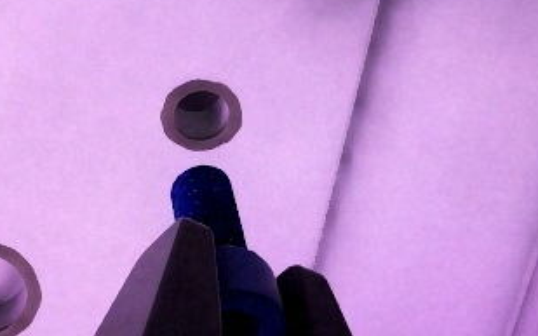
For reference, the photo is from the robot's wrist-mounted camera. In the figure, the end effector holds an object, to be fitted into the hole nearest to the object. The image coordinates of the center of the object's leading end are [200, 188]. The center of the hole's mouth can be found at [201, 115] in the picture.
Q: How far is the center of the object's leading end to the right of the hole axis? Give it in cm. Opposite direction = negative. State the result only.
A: -0.22

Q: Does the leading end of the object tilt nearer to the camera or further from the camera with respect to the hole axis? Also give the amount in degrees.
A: 3° nearer

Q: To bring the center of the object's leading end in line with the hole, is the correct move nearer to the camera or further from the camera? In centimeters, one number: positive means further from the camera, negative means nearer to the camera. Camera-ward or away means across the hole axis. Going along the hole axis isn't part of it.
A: 0.58
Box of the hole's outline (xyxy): [173, 90, 229, 140]
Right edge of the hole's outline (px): [229, 110]
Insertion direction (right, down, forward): [-0.10, -0.42, 0.90]
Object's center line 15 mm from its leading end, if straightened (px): [213, 252]
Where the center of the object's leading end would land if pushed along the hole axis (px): [180, 86]
